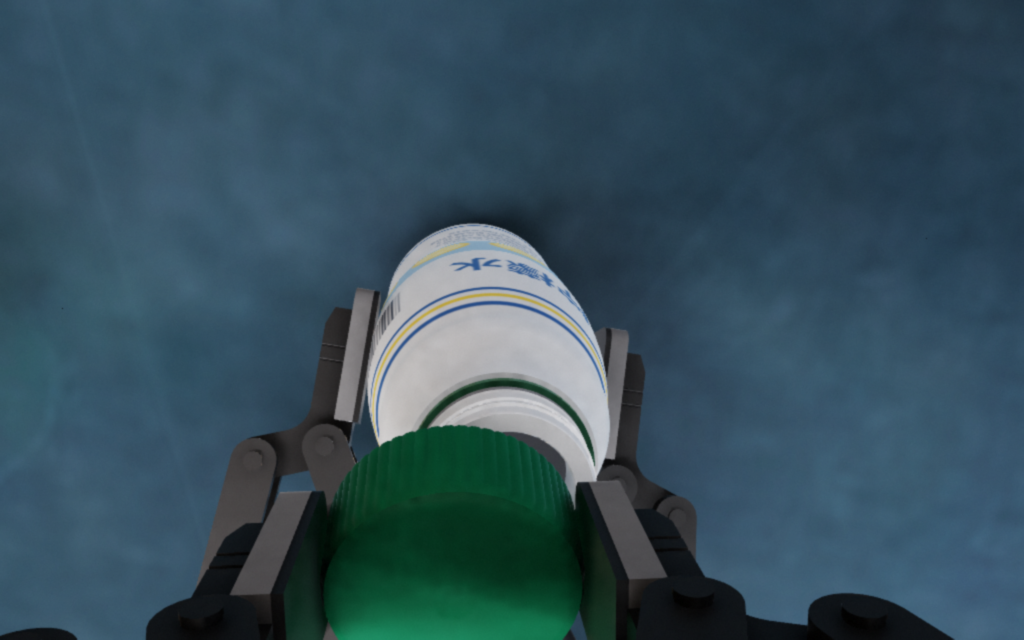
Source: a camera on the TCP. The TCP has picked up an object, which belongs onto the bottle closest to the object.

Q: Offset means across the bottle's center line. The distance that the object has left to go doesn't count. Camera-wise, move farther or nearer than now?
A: Farther

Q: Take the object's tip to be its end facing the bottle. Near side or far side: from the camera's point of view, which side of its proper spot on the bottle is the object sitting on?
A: Near side

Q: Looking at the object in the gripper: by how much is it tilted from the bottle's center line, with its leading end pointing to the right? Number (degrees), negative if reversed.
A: 1.5

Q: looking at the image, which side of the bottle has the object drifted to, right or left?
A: left

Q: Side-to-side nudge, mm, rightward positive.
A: 10.2 mm

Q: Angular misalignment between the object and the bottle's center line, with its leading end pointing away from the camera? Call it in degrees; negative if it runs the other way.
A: -14.8
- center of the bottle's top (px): (507, 498)
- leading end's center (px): (452, 527)
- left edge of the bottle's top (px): (415, 508)

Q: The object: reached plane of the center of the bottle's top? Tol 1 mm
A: no
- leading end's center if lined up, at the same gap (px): (513, 533)
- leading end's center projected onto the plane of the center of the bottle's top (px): (451, 492)
